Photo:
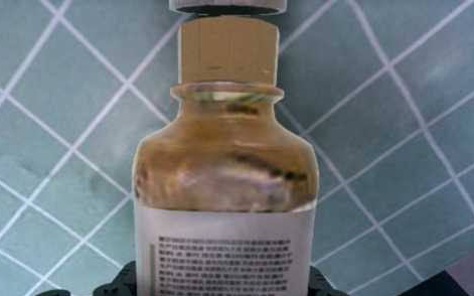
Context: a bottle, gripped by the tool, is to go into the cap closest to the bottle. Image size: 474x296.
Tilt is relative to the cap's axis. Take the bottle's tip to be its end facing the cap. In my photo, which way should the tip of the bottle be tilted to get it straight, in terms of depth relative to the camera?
Toward the camera

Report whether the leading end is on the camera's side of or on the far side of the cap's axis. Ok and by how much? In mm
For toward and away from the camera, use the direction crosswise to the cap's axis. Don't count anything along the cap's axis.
Can't tell exactly from this view: probably between 10.0 mm to the camera's side and 6.0 mm to the far side. I'd look again from closer, or from another side.

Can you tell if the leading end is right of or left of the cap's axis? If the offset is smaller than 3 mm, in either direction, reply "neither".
neither

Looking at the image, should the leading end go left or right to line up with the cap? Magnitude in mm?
0.5 mm left

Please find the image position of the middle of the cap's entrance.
(227, 11)

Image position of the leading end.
(228, 32)

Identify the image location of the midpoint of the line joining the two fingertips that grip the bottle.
(221, 271)

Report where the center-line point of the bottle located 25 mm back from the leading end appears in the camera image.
(226, 107)

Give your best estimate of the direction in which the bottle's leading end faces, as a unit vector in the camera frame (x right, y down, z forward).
[0.02, -0.96, -0.27]

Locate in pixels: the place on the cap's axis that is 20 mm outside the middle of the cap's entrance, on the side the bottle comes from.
(226, 71)

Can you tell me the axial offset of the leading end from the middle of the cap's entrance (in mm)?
7.0

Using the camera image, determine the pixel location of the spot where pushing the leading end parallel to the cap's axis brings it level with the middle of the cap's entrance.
(229, 9)
